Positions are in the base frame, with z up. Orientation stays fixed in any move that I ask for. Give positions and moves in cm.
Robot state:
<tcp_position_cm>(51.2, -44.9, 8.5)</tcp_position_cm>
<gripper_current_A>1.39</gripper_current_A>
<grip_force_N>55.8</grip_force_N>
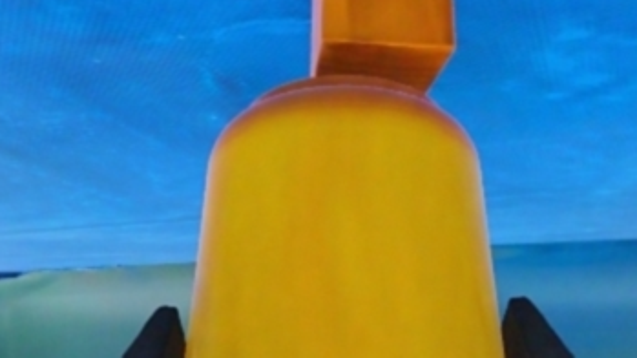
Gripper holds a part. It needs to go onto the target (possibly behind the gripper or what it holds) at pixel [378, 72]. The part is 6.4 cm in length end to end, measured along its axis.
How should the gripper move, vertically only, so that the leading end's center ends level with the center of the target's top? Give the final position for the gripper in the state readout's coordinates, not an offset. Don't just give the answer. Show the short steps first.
Now at (51.2, -44.9, 8.5)
Move by (0.0, 0.0, -1.2)
x: 51.2 + 0.0 = 51.2
y: -44.9 + 0.0 = -44.9
z: 8.5 - 1.2 = 7.3
Final answer: (51.2, -44.9, 7.3)
